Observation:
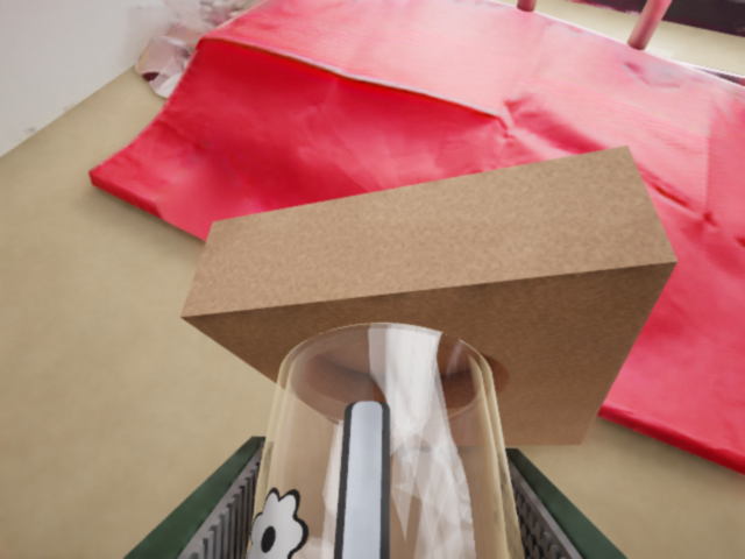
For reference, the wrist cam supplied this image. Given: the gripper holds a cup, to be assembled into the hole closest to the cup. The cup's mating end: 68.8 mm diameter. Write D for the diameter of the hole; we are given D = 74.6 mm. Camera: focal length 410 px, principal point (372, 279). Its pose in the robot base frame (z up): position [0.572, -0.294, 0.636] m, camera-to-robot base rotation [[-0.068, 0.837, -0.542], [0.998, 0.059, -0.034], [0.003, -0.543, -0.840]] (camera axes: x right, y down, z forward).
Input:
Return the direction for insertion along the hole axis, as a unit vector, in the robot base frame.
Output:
[-1.00, -0.02, 0.00]
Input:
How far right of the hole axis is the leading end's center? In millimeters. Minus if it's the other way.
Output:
-6.6
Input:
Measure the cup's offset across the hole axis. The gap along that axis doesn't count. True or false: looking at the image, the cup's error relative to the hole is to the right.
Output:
False
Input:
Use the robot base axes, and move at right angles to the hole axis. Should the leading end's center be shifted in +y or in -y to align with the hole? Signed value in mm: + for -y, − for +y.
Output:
-7.2
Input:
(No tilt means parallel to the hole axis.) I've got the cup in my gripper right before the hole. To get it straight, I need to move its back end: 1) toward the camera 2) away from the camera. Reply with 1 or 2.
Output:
2
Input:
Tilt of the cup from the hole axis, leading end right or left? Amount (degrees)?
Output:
1° left
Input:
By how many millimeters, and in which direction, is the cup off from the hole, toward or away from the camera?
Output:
15.2 mm toward the camera
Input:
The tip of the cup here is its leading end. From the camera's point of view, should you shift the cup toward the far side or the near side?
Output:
The far side
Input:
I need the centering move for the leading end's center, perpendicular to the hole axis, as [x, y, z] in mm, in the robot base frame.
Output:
[-0.1, 7.2, -14.9]
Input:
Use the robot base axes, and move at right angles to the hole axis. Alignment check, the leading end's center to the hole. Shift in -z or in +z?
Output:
-z
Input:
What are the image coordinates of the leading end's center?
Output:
(384, 384)
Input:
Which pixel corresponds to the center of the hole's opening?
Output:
(403, 382)
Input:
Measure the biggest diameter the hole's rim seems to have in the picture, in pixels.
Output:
207
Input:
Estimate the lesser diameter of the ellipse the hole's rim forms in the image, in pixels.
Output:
71
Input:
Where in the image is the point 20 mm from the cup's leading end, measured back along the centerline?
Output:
(383, 445)
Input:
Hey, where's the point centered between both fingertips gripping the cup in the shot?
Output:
(382, 472)
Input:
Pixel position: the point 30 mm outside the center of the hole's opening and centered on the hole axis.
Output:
(402, 471)
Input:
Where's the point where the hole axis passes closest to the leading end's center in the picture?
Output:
(403, 399)
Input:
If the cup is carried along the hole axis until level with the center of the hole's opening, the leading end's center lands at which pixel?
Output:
(385, 366)
